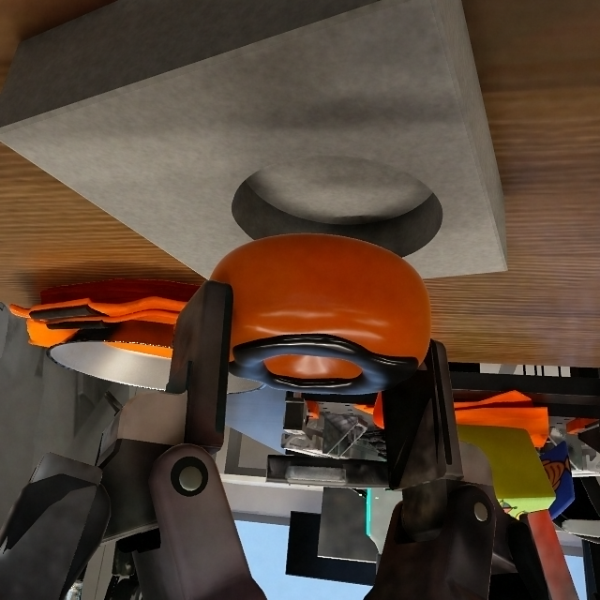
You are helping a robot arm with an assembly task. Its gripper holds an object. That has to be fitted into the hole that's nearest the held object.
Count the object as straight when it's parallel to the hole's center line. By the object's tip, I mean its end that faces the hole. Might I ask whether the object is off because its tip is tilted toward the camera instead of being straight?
No

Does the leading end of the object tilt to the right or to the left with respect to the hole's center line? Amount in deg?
Left, 1 degree

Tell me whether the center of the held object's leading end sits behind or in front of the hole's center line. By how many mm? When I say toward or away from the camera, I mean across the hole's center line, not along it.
In front, 4 mm

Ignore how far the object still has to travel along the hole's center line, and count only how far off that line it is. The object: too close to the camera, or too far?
Too close
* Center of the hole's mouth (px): (336, 220)
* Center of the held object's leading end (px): (318, 279)
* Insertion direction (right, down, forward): [0.09, -0.93, 0.35]
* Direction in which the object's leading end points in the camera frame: [0.08, -0.92, 0.38]
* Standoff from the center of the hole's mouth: 21 mm
